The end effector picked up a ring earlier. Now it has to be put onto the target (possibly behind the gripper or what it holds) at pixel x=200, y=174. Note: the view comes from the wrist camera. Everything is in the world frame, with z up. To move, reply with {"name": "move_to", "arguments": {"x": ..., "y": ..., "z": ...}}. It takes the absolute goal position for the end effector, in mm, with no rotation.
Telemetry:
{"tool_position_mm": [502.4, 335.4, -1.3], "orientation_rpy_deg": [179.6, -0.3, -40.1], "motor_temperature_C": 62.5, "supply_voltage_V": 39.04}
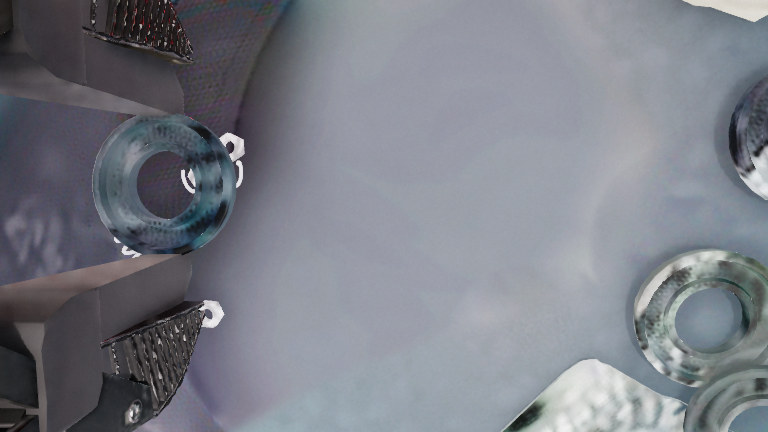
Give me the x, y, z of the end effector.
[502.4, 335.4, -1.3]
